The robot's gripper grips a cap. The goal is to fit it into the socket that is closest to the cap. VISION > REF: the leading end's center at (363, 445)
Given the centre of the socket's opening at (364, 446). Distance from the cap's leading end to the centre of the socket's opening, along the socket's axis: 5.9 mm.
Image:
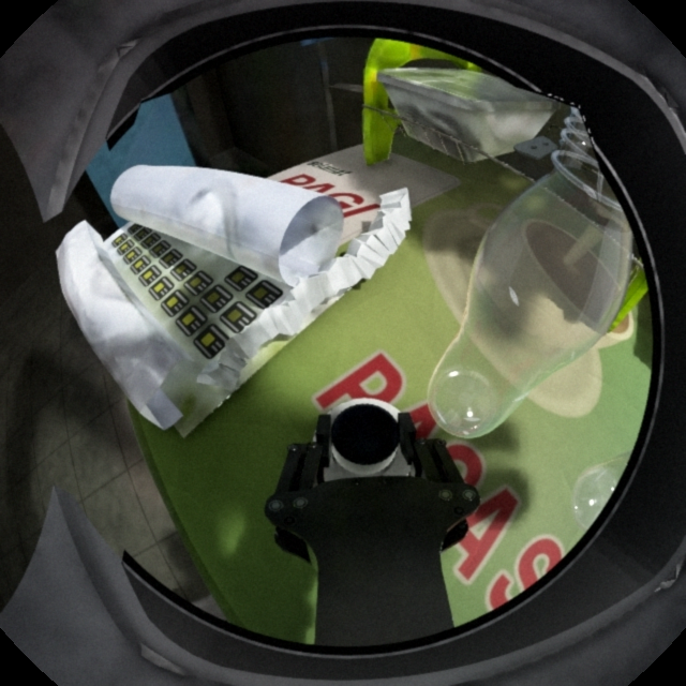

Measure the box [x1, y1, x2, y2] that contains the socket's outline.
[330, 414, 397, 479]
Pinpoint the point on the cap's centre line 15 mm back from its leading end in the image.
(365, 435)
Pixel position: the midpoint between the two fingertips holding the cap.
(364, 426)
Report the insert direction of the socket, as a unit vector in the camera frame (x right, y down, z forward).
[0.06, 0.53, 0.85]
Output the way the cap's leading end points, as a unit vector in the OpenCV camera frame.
[0.01, 0.68, 0.74]
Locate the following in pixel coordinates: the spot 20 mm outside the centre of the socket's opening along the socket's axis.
(364, 438)
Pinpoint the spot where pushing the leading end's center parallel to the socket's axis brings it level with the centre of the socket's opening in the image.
(363, 447)
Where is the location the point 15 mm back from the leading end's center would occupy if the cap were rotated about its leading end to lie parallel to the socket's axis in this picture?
(364, 439)
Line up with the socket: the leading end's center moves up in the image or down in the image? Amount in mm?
Up, 0.8 mm
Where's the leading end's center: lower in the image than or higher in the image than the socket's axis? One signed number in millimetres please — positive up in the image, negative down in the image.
-0.8
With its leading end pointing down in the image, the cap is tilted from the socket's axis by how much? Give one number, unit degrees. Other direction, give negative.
11
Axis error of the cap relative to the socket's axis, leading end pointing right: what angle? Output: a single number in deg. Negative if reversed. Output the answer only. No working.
-3
